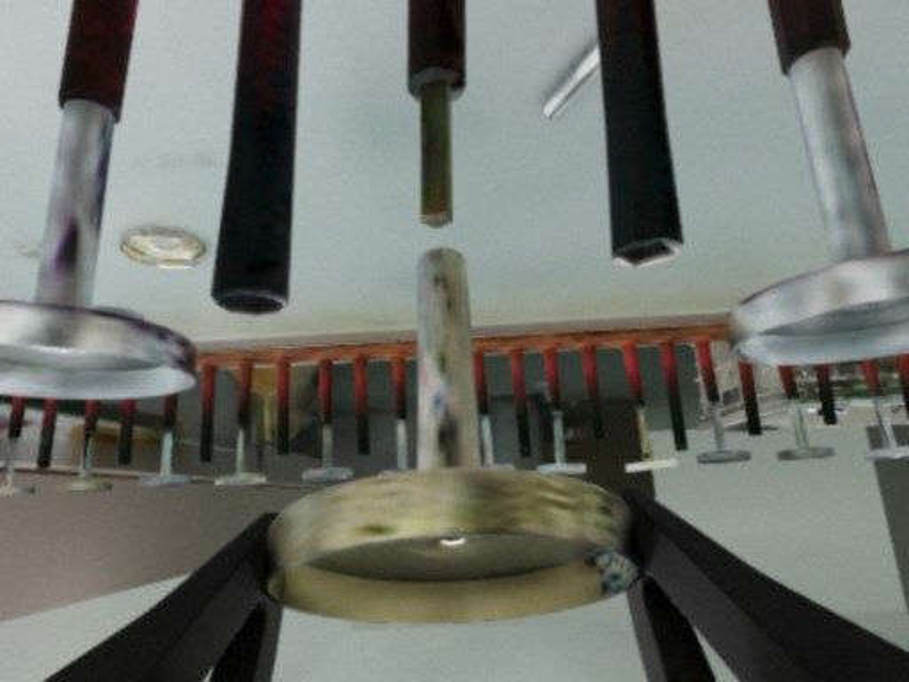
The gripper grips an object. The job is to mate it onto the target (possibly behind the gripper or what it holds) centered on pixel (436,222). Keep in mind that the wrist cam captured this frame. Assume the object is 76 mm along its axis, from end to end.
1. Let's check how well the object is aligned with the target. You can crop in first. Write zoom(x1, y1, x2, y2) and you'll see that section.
zoom(300, 180, 530, 410)
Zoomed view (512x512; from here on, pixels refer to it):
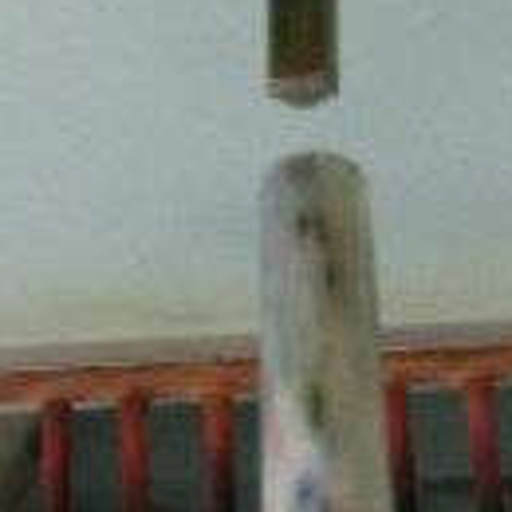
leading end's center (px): (314, 189)
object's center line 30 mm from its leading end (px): (323, 415)
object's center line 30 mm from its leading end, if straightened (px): (325, 453)
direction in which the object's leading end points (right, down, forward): [-0.04, -0.82, 0.57]
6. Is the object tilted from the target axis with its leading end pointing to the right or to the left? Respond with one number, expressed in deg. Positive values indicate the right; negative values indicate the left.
0
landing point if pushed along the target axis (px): (310, 93)
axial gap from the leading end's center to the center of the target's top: 11.9 mm
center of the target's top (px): (303, 94)
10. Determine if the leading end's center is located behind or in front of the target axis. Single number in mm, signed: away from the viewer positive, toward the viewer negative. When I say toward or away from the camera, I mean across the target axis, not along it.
-0.3
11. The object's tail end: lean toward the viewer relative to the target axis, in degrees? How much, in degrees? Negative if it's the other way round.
20
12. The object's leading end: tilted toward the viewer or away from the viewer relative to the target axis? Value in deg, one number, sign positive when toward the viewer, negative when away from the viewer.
-20
